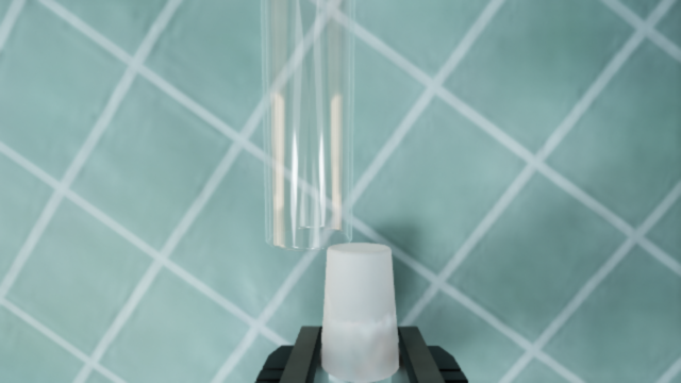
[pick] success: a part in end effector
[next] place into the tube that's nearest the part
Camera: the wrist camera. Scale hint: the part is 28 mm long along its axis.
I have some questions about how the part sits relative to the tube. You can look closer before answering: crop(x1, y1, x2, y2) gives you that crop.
crop(190, 83, 490, 383)
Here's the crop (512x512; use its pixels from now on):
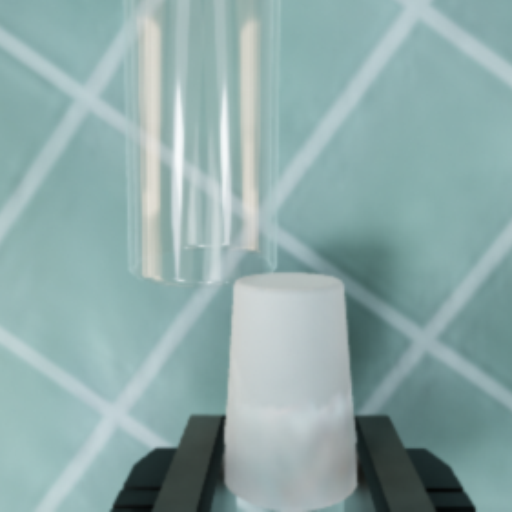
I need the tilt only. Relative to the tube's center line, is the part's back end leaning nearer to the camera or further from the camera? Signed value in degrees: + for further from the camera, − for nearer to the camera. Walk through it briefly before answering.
Leading end at [288, 279]
20 mm back along its center line: [289, 417]
If it were straight, that would be at [286, 408]
The difference has a component of 10.6 px nearer to the camera
At about 3.73 px/mm, that's 10.6 / 3.73 = 2.8 mm
Its back end leans asin(2.8 / 20) = 8° that way, so its leading end points further from the camera
Answer: -8
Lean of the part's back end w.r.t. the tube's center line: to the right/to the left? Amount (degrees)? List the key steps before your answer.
Leading end at [288, 279]
20 mm back along its center line: [289, 417]
If it were straight, that would be at [286, 408]
The difference has a component of 1.6 px to the right
At about 6.77 px/mm, that's 1.6 / 6.77 = 0.2 mm
Its back end leans asin(0.2 / 20) = 1° that way, so its leading end points to the left
Answer: right, 1°
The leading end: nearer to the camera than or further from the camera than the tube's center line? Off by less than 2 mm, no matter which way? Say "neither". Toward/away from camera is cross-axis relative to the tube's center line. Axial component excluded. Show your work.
Leading end at [288, 279], tube at [203, 265]
Gap along the axis ≈ 3.3 mm
Pushed straight in, it lands at [288, 257]
Its miss has a component of 8.7 px further from the camera
Scale that way ≈ 1.86 px/mm
Offset = 8.7 / 1.86 = 4.7 mm
Answer: further
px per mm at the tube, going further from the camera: 2.1
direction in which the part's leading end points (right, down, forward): [-0.01, -1.00, 0.02]
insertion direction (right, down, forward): [0.01, -0.99, -0.12]
